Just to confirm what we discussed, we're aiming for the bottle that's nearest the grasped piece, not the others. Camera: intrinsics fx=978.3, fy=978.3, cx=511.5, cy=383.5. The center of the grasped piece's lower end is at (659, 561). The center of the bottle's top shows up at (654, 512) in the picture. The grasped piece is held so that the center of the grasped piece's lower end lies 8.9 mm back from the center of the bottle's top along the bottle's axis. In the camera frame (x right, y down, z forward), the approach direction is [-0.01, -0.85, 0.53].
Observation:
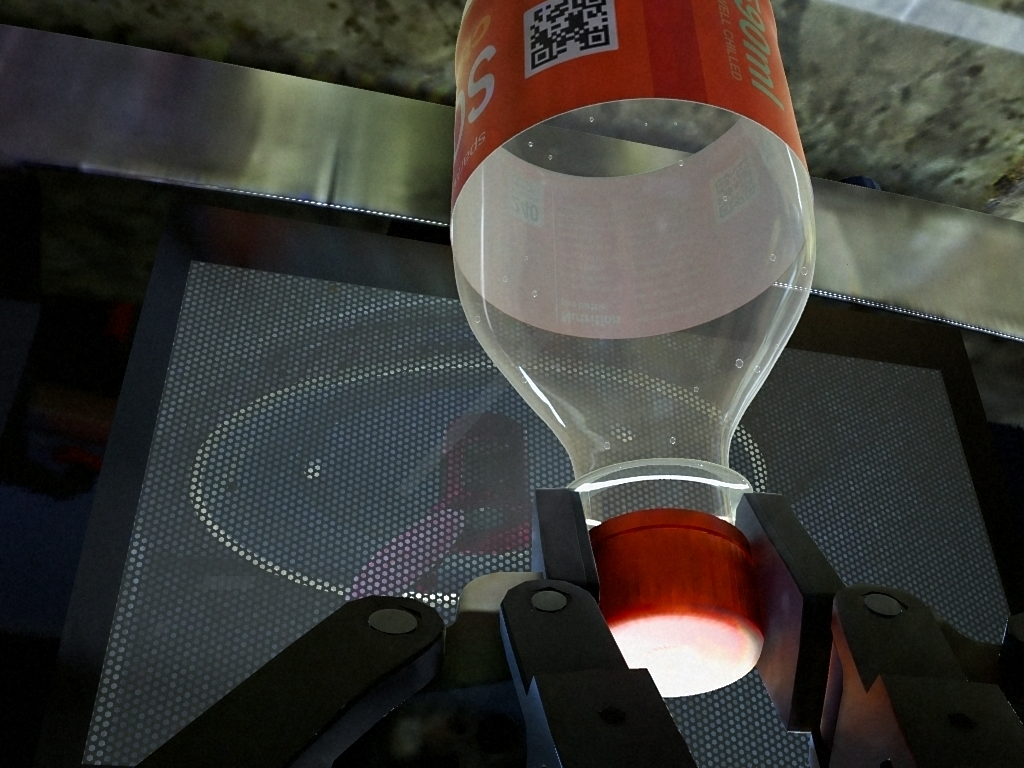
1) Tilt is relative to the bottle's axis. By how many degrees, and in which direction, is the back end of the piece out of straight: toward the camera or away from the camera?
11°, toward the camera
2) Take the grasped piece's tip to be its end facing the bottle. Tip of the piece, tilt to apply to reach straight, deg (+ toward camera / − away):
11°
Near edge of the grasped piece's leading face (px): (654, 508)
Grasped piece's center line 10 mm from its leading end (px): (664, 616)
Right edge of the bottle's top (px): (755, 504)
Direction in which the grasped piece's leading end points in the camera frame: [0.02, -0.73, 0.68]
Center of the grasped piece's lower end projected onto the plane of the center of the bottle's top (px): (654, 511)
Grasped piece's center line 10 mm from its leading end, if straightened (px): (665, 622)
